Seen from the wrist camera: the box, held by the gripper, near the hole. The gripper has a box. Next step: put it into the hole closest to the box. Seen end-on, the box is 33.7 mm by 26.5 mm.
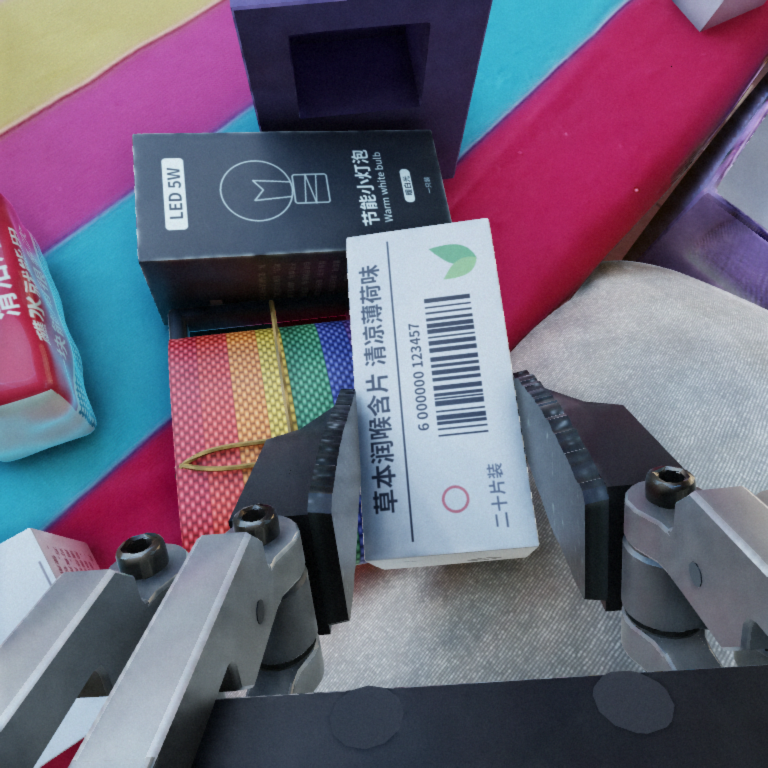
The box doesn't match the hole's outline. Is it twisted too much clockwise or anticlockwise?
anticlockwise

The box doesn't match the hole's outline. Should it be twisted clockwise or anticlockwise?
clockwise

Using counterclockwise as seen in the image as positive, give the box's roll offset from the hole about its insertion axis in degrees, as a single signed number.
9

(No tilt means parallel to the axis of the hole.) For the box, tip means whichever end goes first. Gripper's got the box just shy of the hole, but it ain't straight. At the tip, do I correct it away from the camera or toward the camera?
Toward

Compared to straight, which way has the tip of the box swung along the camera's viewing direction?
Away from the camera

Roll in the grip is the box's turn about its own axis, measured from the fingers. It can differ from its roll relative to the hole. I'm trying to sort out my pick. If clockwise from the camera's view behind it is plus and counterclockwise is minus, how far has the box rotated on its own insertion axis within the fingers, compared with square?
-3°

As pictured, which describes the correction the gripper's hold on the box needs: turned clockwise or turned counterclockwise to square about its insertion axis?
It needs to be turned clockwise.

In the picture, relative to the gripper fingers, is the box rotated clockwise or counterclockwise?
It's rotated counterclockwise.

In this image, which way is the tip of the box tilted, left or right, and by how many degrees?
Right, 4 degrees

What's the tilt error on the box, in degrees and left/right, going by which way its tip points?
4° right

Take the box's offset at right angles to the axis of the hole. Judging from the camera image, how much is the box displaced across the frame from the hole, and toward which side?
6.8 mm toward the right

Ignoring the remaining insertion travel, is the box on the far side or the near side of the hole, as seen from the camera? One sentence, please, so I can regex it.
It is on the far side.

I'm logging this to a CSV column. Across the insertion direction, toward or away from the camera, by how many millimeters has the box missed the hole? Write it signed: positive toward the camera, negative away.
-8.0

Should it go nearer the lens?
Yes
